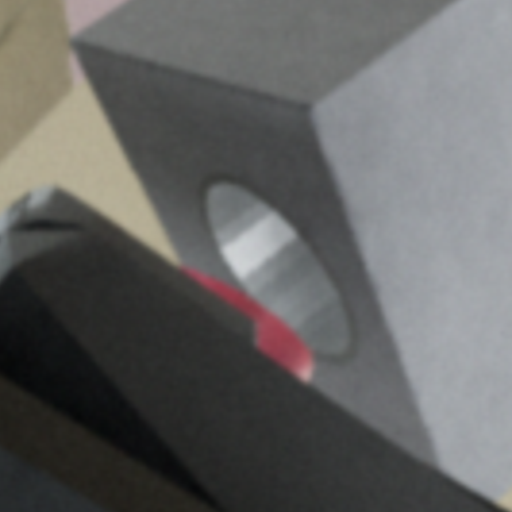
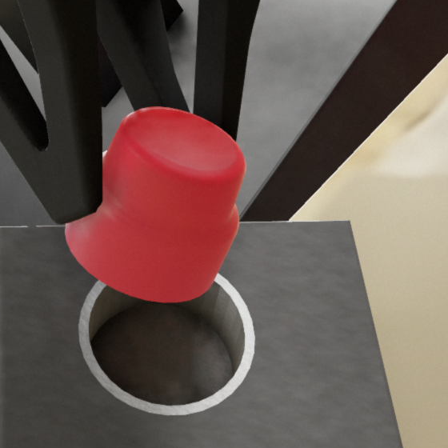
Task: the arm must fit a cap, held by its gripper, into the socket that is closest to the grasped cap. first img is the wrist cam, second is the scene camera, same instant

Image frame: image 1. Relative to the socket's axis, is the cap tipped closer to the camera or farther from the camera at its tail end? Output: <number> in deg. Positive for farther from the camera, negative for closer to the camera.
-4
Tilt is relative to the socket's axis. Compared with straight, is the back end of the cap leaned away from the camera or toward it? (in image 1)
Toward the camera
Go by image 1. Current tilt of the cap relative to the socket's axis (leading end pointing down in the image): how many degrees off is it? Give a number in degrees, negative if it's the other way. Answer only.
-21
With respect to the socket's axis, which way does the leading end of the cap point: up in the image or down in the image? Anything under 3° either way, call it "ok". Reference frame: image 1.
up
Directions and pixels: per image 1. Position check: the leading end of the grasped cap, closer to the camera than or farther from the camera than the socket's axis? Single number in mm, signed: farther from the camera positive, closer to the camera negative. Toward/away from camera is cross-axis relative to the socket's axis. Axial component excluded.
-12.0
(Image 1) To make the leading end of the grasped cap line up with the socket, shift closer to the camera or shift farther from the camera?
farther
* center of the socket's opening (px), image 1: (275, 271)
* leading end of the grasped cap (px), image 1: (212, 321)
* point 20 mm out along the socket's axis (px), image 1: (184, 341)
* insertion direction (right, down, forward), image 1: [0.76, -0.61, 0.24]
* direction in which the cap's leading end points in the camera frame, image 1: [0.46, -0.84, 0.28]
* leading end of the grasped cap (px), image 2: (140, 250)
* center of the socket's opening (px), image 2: (167, 331)
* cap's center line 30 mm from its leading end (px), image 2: (187, 138)
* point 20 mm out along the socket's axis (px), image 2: (177, 283)
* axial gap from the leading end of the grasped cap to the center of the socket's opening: 17.6 mm
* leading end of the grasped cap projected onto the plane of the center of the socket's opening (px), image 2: (133, 294)
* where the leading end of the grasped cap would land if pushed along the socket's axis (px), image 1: (296, 256)
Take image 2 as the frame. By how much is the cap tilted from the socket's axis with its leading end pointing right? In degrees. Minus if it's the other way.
-11
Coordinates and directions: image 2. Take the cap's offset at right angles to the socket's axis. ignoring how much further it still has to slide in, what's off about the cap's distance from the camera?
it's too far
